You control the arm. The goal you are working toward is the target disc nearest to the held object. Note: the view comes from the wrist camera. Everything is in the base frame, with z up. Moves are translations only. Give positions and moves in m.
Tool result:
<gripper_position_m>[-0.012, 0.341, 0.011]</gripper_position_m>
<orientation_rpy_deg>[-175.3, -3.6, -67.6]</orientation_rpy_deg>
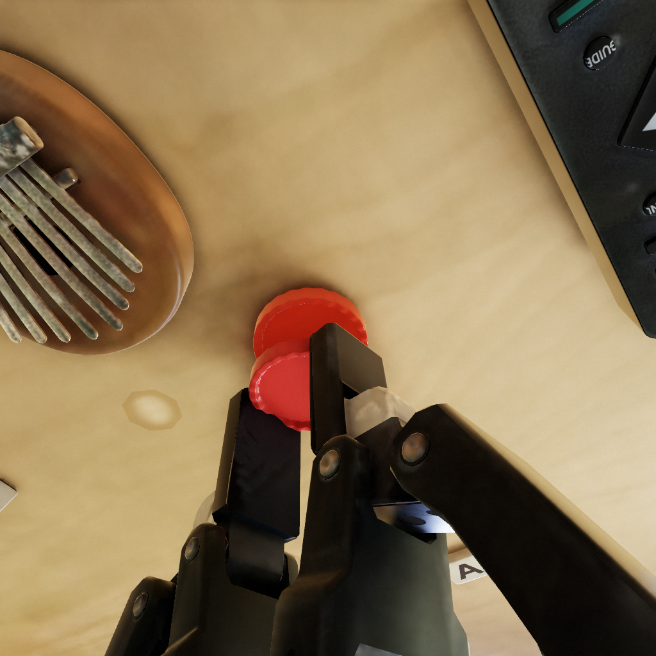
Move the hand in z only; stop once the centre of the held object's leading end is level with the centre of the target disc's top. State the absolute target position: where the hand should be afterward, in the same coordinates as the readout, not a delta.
[-0.012, 0.341, 0.007]
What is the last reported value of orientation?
[-175.3, -3.6, -67.6]
